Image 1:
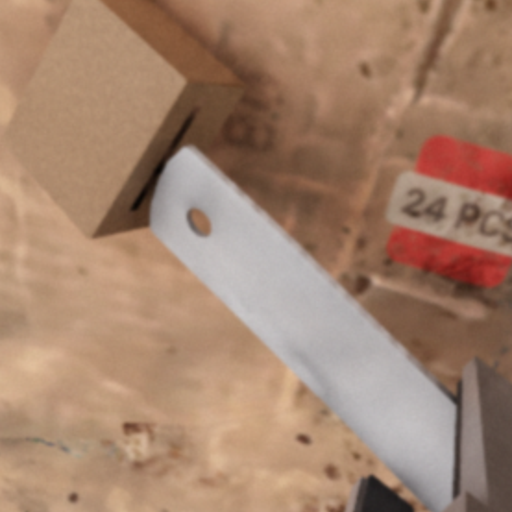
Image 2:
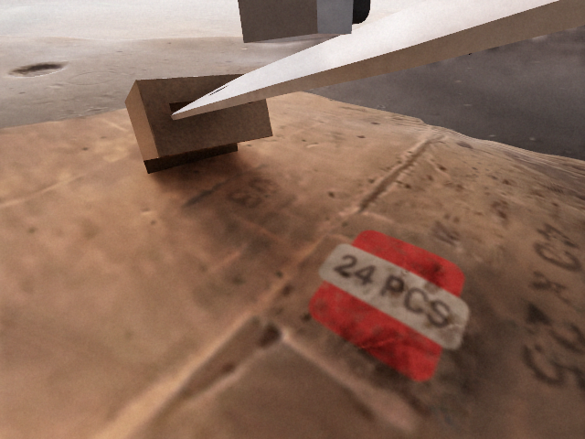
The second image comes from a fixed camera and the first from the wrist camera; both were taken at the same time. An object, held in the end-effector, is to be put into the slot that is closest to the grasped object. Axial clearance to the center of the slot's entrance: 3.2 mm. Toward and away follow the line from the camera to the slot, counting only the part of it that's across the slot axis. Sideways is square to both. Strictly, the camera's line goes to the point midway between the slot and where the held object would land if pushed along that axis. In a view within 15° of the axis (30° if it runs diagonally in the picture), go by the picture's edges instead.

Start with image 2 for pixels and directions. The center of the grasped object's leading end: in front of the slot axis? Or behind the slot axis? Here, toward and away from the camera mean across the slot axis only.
in front

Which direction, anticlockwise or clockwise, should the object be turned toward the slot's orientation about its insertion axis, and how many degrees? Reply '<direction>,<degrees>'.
clockwise,20.0

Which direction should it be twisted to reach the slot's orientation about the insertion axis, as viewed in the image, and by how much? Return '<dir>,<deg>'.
clockwise,20.0

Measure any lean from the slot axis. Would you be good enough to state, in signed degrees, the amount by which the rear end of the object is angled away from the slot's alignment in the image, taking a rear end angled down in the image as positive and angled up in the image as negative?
+4.0°

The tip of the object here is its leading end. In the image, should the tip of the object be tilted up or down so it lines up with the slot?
down

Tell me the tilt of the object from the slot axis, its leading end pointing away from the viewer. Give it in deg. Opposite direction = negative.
3.5

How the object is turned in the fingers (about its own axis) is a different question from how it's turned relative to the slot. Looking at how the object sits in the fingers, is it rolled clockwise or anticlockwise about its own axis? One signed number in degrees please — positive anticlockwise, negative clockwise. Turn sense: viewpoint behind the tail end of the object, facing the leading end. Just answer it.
19.7
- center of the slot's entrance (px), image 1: (164, 160)
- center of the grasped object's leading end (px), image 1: (161, 179)
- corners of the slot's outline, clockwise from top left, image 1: (194, 106), (201, 107), (136, 210), (128, 211)
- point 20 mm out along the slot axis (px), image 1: (216, 212)
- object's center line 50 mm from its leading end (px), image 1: (305, 321)
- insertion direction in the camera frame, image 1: [-0.70, -0.63, 0.33]
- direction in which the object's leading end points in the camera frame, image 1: [-0.72, -0.65, 0.24]
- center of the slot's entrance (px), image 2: (214, 102)
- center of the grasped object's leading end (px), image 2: (207, 97)
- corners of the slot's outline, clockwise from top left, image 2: (168, 103), (251, 94), (252, 102), (171, 112)
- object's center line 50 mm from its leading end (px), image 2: (271, 75)
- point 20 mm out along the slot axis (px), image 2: (234, 91)
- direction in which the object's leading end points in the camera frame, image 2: [-0.55, -0.23, 0.81]
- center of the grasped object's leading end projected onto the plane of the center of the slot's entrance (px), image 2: (204, 98)
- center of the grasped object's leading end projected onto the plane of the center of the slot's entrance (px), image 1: (153, 171)

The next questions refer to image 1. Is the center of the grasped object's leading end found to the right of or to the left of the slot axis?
left

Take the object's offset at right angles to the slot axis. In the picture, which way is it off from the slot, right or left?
left
